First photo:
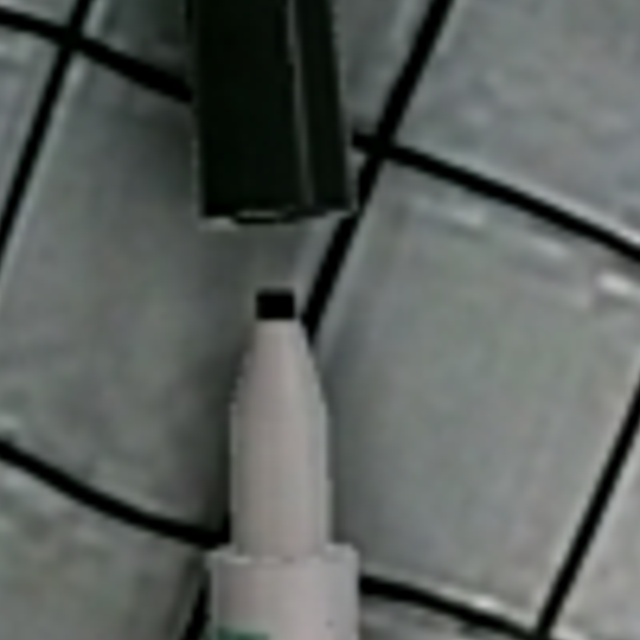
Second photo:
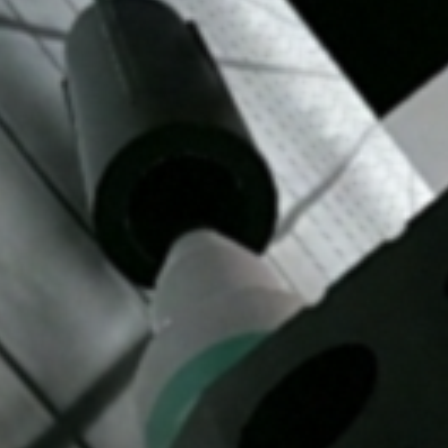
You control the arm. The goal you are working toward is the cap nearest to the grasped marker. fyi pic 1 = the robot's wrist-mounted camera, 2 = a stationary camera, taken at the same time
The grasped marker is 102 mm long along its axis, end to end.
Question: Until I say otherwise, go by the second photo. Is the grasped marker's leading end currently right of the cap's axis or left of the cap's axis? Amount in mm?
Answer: 0.3 mm left
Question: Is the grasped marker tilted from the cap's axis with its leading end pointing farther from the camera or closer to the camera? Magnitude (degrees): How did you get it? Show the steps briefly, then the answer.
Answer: If it were straight, the grasped marker would be seen about 26° from end-on
It's seen about 22° from end-on
Its back end leans 26 - 22 = 4° closer to the camera, so its leading end points farther from the camera
Final answer: 4 degrees farther
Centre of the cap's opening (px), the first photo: (278, 218)
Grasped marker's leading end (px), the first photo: (276, 291)
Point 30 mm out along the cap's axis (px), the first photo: (299, 504)
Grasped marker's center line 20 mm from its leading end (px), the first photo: (280, 482)
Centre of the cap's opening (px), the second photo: (187, 212)
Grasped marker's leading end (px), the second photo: (194, 244)
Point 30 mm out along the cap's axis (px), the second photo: (250, 383)
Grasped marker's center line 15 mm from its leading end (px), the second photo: (221, 318)
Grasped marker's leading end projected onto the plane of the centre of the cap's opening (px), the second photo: (181, 207)
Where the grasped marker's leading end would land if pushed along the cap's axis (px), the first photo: (270, 219)
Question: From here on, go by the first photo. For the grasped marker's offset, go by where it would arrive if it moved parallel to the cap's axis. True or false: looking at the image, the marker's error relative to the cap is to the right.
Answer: False
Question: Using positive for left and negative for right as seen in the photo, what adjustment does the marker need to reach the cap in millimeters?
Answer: -0.8 mm
